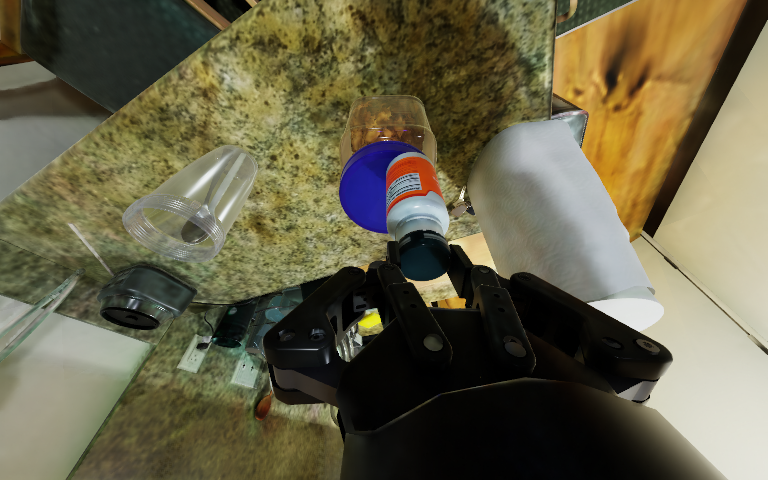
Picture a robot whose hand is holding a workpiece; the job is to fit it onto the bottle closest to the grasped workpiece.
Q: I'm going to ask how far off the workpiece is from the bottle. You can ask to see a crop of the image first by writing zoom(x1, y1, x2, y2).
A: zoom(370, 210, 470, 310)
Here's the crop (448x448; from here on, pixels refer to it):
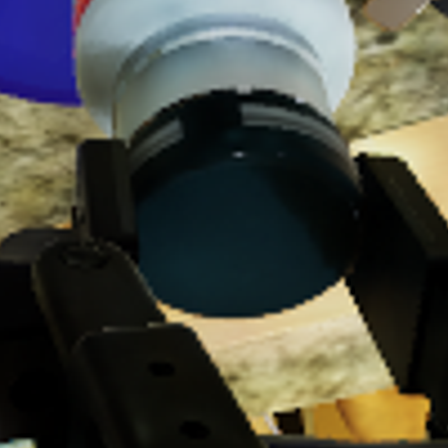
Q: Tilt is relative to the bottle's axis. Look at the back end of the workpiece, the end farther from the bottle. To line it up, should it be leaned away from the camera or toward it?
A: Away
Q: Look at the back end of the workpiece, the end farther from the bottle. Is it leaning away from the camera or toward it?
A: Toward it
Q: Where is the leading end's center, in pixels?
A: [232, 181]
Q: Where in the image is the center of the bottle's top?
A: [229, 167]
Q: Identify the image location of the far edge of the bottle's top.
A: [239, 235]
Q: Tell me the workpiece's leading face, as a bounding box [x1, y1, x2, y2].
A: [113, 89, 353, 261]
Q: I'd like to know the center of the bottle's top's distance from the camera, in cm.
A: 17.6 cm
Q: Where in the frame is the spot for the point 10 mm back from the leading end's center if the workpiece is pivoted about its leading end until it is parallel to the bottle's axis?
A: [239, 229]
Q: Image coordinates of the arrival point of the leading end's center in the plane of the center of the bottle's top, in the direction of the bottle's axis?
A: [230, 169]
